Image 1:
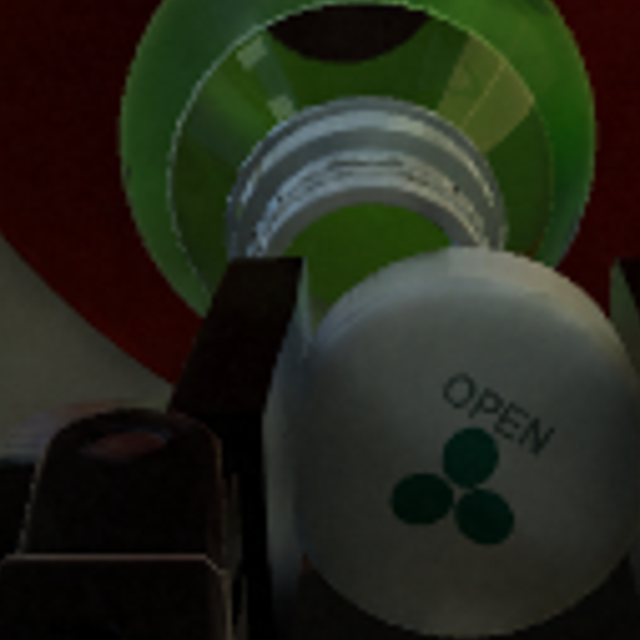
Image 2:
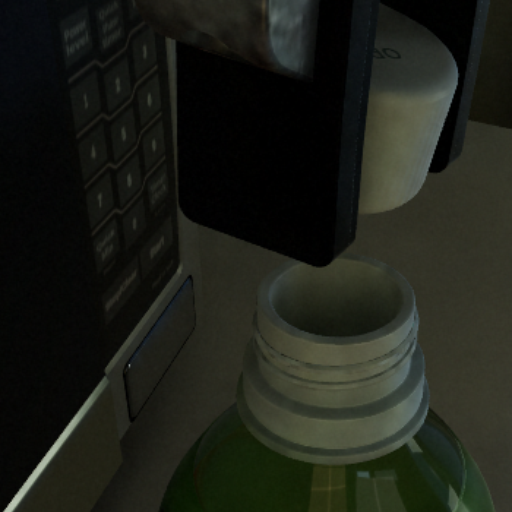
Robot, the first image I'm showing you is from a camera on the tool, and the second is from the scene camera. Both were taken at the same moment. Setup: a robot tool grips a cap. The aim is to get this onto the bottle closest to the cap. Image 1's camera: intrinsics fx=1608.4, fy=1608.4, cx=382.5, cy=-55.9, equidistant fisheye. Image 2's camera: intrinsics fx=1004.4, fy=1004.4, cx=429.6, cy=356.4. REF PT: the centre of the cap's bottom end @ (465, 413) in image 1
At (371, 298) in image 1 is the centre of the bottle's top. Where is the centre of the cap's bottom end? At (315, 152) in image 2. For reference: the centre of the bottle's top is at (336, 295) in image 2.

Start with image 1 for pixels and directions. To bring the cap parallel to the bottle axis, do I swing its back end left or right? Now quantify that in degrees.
right, 3°
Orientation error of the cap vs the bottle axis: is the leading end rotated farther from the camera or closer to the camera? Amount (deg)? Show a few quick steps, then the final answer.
If it were straight, the cap would be seen about 26° from end-on
It's seen about 14° from end-on
Its back end leans 26 - 14 = 12° closer to the camera, so its leading end points farther from the camera
So: farther, 12°
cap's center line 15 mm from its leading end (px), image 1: (465, 458)
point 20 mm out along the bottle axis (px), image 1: (378, 377)
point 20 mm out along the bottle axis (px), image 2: (340, 183)
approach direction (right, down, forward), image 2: [-0.08, 0.77, 0.63]
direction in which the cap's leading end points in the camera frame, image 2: [-0.30, 0.73, 0.62]
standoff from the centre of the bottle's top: 28.2 mm
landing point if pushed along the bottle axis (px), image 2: (313, 319)
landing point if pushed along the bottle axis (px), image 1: (441, 296)
